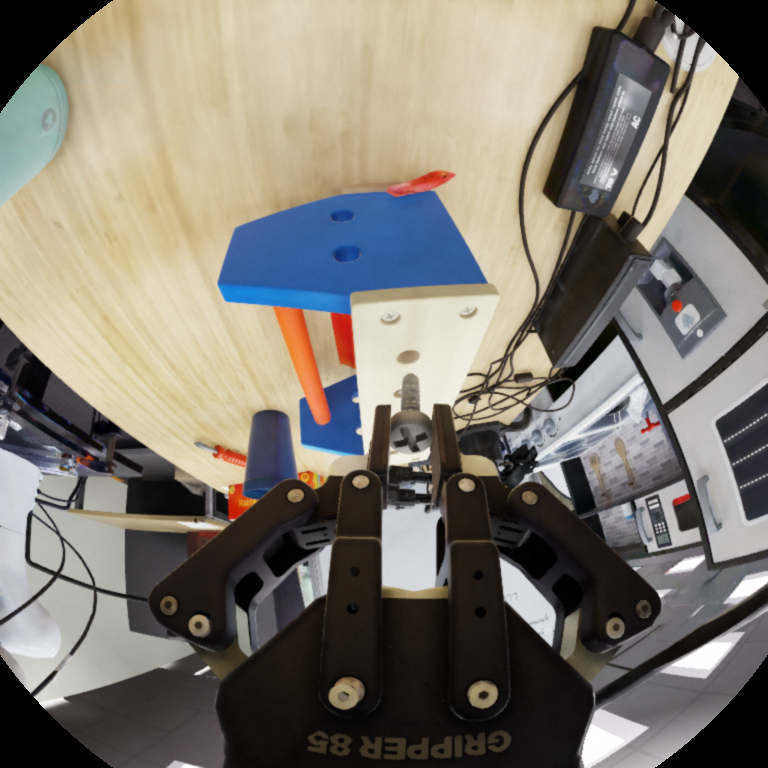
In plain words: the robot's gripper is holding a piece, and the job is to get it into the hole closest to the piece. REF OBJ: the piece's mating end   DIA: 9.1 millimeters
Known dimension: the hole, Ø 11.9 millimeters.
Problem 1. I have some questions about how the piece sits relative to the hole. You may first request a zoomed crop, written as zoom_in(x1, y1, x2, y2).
zoom_in(350, 330, 470, 450)
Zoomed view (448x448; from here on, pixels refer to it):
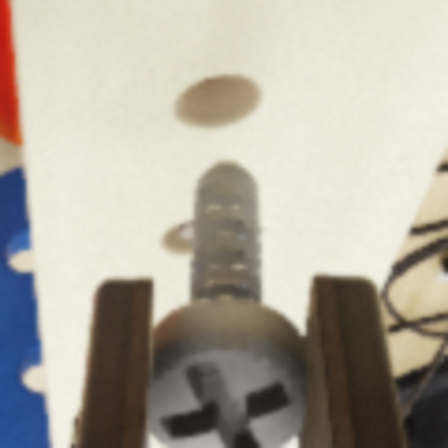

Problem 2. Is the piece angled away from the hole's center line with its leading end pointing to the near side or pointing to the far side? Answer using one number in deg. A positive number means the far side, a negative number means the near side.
30

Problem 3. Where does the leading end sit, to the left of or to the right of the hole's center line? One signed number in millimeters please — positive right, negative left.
-1.2

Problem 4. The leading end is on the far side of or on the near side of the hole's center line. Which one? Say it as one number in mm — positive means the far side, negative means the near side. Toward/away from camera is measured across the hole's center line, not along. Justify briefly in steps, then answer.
Leading end at (226, 176), hole at (218, 103)
Gap along the axis ≈ 9.0 mm
Pushed straight in, it lands at (215, 124)
Its miss has a component of 19.8 px to the far side
Scale that way ≈ 3.74 px/mm
Offset = 19.8 / 3.74 = 5.3 mm
So: 5.3

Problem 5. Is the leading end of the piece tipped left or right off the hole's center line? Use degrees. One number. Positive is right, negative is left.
7

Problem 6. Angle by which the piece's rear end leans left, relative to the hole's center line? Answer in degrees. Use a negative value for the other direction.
7

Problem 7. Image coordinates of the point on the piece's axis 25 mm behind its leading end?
(226, 278)

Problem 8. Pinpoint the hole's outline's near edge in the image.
(213, 79)

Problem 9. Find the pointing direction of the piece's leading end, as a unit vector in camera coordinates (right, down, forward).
[0.07, -0.53, 0.84]

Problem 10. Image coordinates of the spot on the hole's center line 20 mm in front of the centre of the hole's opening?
(246, 223)

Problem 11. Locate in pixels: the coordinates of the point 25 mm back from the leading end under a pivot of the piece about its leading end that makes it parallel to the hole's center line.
(262, 333)
